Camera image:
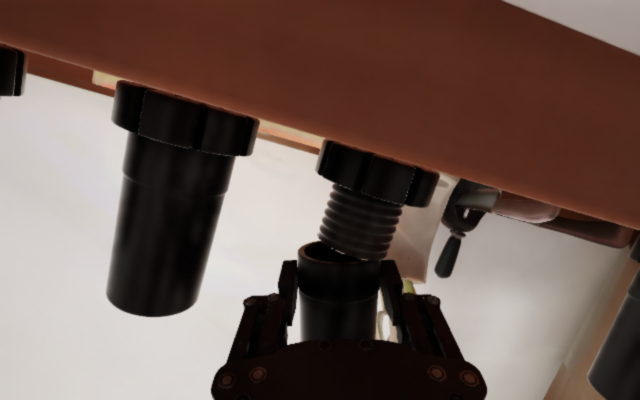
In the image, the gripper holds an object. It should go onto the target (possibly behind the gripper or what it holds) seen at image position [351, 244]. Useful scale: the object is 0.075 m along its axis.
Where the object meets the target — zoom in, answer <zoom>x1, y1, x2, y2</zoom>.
<zoom>230, 180, 430, 380</zoom>
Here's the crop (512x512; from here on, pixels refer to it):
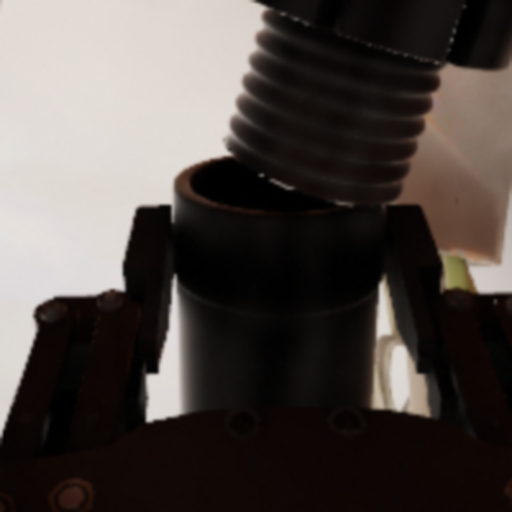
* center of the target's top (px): (311, 164)
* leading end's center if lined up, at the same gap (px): (299, 200)
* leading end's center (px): (279, 180)
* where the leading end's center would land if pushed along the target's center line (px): (290, 146)
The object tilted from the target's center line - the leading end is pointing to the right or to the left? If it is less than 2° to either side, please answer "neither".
left
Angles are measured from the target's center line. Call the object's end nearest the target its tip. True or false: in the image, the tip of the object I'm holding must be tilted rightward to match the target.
True
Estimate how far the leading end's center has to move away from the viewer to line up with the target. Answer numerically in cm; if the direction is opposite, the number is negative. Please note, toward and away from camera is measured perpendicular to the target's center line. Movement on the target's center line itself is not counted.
-0.7
